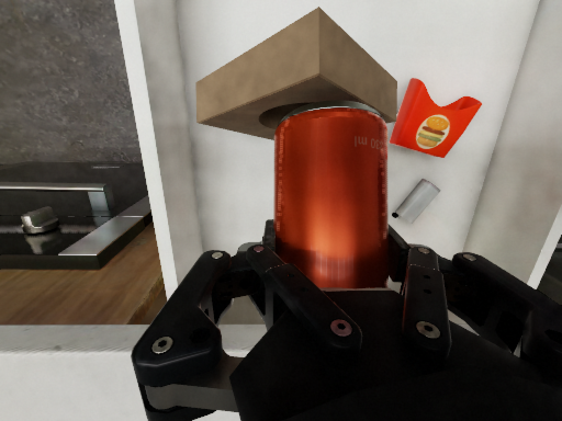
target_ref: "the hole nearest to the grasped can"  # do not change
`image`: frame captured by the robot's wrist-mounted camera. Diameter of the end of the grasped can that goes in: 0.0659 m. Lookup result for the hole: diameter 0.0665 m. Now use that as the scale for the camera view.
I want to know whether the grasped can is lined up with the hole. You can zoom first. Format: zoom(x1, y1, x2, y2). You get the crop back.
zoom(190, 0, 530, 340)
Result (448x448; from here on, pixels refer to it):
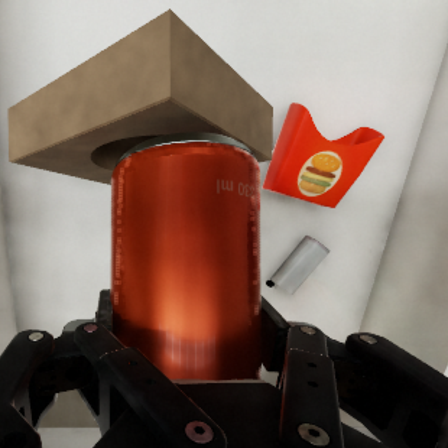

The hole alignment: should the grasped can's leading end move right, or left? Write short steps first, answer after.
Leading end at [182, 157], hole at [151, 157]
Gap along the axis ≈ 8.0 mm
Pushed straight in, it lands at [182, 139]
Its miss has a component of 30.7 px right
Scale that way ≈ 2.02 px/mm
Offset = 30.7 / 2.02 = 15.2 mm
Answer: Left

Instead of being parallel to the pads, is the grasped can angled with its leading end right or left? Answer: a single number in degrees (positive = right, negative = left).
-1

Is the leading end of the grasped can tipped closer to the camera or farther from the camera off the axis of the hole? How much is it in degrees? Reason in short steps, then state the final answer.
If it were straight, the grasped can would be seen about 73° from end-on
It's seen about 69° from end-on
Its tail end leans 73 - 69 = 4° closer to the camera, so its leading end points farther from the camera
Answer: 4° farther

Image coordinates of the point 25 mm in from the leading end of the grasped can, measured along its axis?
[182, 210]

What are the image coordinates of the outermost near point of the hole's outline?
[148, 135]

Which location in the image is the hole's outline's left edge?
[91, 160]

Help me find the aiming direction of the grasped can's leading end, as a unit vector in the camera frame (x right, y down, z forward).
[0.00, -1.00, 0.03]

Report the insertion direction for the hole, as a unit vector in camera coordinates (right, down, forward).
[-0.01, -1.00, -0.05]

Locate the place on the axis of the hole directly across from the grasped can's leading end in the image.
[151, 172]
